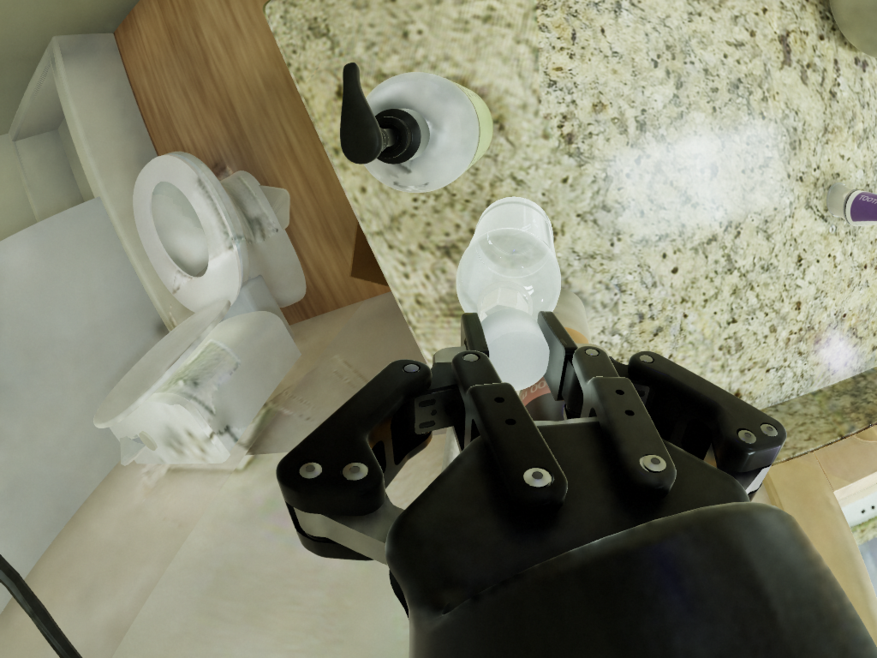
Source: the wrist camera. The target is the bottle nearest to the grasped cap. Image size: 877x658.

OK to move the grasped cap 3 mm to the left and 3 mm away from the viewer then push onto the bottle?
Not yet. Tilt the grasped cap's back end 14° to the left, pivoting on its leading end. Then make that move, and push it straight on.

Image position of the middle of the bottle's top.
[502, 324]

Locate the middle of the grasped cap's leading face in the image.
[507, 339]

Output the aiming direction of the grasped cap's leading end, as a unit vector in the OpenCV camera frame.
[-0.03, -0.48, 0.88]

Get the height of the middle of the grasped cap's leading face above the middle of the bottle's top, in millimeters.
17 mm

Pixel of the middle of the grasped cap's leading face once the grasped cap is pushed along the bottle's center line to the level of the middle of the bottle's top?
[509, 320]

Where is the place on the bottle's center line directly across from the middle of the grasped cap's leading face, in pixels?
[499, 343]
